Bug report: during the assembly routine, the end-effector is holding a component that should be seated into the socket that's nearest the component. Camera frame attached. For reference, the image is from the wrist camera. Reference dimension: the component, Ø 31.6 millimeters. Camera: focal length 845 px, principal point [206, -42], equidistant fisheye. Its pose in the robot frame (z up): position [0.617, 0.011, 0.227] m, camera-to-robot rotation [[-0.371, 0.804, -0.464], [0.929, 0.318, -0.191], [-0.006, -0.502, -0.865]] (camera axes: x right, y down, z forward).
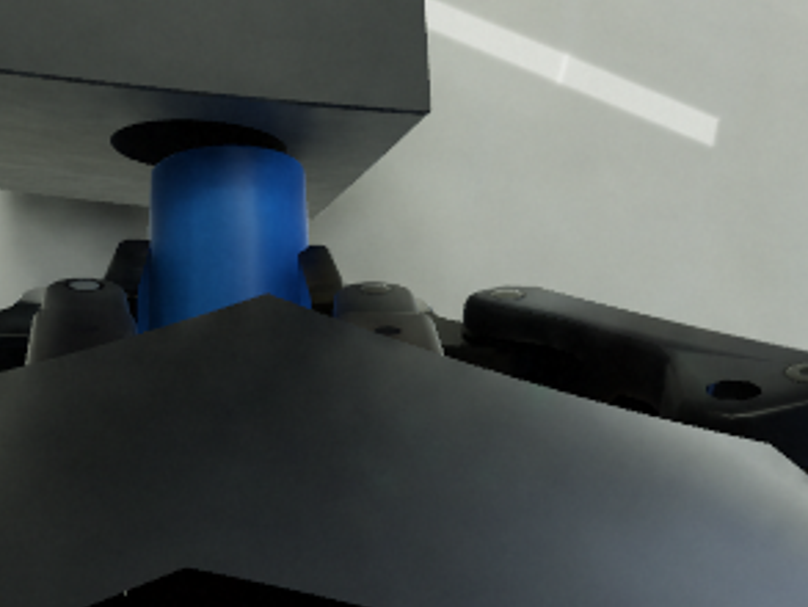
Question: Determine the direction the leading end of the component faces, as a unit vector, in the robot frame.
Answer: [-0.92, -0.37, -0.10]

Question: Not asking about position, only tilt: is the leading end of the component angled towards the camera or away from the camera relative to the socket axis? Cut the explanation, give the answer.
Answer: Away

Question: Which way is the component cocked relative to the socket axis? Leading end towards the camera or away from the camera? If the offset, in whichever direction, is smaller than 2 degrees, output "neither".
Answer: Away

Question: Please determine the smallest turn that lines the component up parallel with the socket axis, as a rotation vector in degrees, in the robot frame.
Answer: [-2, 5, -3]

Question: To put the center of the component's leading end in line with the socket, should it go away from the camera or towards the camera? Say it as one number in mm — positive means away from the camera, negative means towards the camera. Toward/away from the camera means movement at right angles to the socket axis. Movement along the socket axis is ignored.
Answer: -1.5

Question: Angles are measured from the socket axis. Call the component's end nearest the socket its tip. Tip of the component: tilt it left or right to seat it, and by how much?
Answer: Right by 3°

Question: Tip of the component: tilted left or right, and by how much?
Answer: Left by 3°

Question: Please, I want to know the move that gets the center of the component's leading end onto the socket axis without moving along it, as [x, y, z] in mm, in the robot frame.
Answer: [2.0, -6.0, 1.6]
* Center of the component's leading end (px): [227, 173]
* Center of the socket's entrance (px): [198, 148]
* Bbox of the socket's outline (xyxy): [110, 119, 286, 172]
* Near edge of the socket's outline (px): [198, 119]
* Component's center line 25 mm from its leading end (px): [228, 292]
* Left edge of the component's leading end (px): [150, 172]
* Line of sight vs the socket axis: 73 degrees
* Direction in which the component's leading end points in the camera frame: [0.00, -0.81, 0.59]
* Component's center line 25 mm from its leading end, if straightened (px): [220, 294]
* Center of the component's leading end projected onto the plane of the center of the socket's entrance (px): [228, 152]
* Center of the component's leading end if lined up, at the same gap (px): [196, 169]
